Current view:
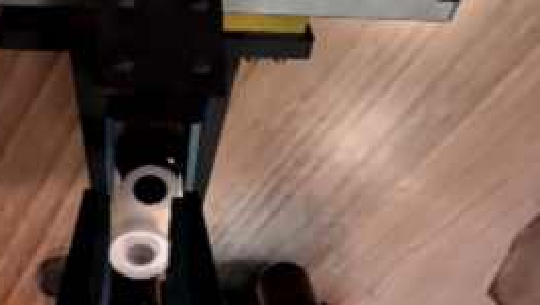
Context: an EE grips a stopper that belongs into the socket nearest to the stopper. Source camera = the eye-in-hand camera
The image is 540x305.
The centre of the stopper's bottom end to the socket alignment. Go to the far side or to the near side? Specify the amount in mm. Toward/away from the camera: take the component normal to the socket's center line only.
far side, 2.5 mm
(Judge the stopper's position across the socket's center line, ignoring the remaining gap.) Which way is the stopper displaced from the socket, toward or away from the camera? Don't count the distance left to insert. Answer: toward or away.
toward
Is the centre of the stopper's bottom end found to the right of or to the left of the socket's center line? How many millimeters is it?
left, 3.0 mm
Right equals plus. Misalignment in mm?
-3.0 mm
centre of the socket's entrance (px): x=150, y=190
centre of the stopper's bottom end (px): x=140, y=225
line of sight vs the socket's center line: 32.5°
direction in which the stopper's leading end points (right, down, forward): [-0.03, -0.53, 0.85]
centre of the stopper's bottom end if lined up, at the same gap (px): x=151, y=232
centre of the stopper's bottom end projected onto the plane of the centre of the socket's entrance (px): x=140, y=183
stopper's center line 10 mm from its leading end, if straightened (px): x=140, y=247
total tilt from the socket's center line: 3.6°
